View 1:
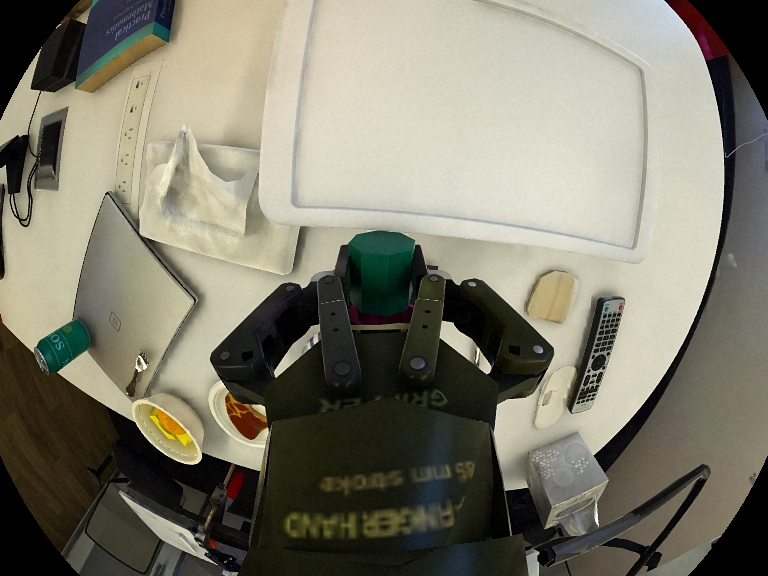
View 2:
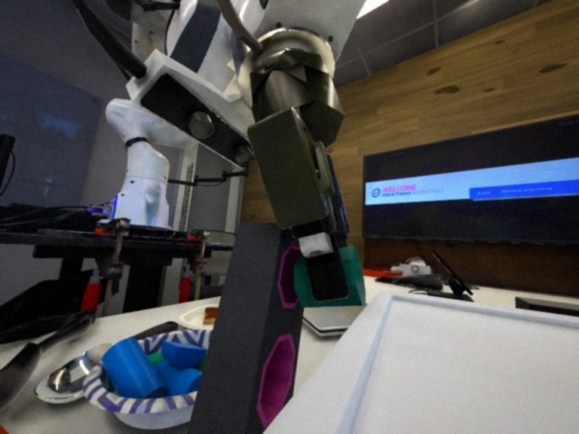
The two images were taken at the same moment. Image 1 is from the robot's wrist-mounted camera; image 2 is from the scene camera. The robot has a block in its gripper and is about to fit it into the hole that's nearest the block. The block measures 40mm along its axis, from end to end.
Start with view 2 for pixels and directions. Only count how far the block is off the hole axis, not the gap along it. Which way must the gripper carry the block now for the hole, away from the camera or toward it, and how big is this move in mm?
Toward the camera, 2.6 mm.

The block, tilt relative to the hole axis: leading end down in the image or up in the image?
Down

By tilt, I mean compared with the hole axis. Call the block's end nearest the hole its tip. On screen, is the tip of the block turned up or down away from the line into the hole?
down

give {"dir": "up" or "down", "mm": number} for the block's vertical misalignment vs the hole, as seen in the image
{"dir": "down", "mm": 3.6}

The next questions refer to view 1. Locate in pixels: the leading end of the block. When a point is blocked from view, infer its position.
[381, 298]

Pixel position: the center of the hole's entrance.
[384, 312]

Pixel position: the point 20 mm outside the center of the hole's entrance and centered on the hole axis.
[384, 282]

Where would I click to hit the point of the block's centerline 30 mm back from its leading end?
[382, 256]

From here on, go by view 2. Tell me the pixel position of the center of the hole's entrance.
[294, 274]

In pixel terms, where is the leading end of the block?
[304, 280]

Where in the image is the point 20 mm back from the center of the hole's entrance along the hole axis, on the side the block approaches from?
[319, 277]

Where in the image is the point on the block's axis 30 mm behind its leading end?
[344, 277]

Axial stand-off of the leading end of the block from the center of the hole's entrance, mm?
7.8 mm

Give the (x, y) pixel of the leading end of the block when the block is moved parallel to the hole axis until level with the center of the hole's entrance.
[294, 279]

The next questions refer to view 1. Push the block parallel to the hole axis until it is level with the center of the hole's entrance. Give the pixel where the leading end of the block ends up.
[381, 309]

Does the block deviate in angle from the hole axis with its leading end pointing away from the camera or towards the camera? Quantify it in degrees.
Away, 12 deg

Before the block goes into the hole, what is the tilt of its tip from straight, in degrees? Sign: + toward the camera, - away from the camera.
-12°
